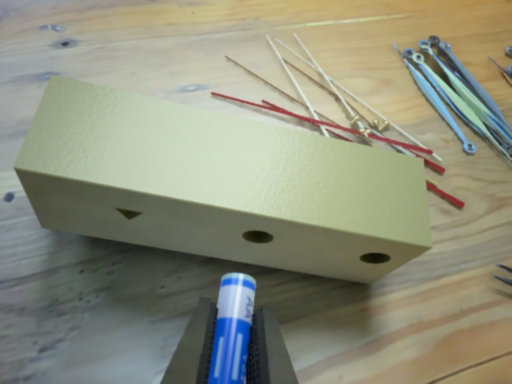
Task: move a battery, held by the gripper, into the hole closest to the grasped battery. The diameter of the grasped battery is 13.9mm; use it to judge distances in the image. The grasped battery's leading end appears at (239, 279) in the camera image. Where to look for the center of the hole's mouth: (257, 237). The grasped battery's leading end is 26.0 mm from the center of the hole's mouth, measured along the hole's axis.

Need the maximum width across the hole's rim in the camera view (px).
32
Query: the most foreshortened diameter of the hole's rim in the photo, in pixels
12
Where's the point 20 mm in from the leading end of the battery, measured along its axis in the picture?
(232, 328)
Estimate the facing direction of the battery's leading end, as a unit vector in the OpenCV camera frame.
[0.11, -0.82, 0.56]
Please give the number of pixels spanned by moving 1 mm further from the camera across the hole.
0.8
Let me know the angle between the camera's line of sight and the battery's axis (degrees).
67
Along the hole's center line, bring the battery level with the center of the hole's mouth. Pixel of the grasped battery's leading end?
(245, 221)
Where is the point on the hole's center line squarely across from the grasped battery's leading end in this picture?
(252, 292)
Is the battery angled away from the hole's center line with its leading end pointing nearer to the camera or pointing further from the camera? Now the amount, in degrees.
5 degrees further
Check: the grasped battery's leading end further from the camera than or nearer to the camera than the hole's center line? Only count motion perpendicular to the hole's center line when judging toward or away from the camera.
nearer
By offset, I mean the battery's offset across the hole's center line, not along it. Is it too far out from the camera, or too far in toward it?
Too far in toward the camera, 16 mm.
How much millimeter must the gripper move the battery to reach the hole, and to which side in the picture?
6 mm to the right
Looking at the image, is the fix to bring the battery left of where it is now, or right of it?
The fix is to bring it right.
